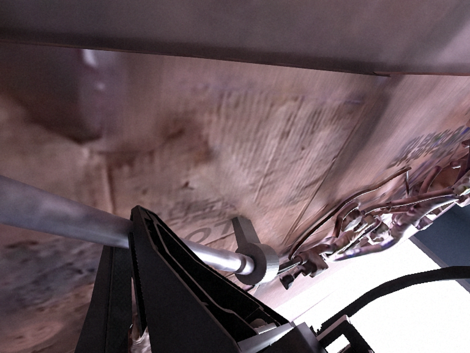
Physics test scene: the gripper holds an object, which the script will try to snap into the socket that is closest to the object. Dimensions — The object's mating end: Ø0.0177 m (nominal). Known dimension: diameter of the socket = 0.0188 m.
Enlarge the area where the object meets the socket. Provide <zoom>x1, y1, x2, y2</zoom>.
<zoom>180, 220, 280, 320</zoom>
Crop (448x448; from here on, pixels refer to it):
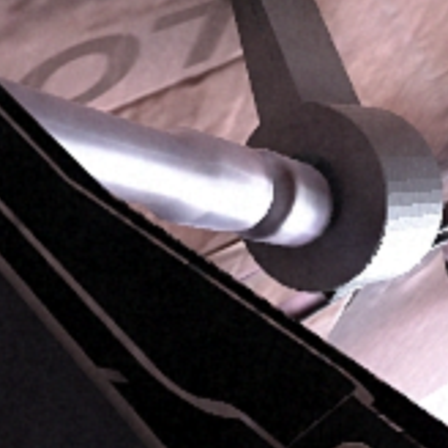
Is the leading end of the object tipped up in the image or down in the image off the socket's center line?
Down
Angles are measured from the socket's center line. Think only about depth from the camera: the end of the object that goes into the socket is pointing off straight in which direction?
Away from the camera
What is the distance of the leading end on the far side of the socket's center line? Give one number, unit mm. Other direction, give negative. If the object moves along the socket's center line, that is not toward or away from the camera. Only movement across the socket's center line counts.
+1.0
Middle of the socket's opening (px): [306, 195]
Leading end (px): [296, 204]
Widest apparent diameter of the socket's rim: 87 px
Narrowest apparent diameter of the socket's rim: 71 px
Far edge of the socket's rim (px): [271, 197]
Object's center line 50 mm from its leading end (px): [215, 182]
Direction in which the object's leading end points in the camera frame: [0.34, 0.39, 0.86]
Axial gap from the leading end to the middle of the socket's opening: 3.3 mm
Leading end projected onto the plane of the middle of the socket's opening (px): [303, 203]
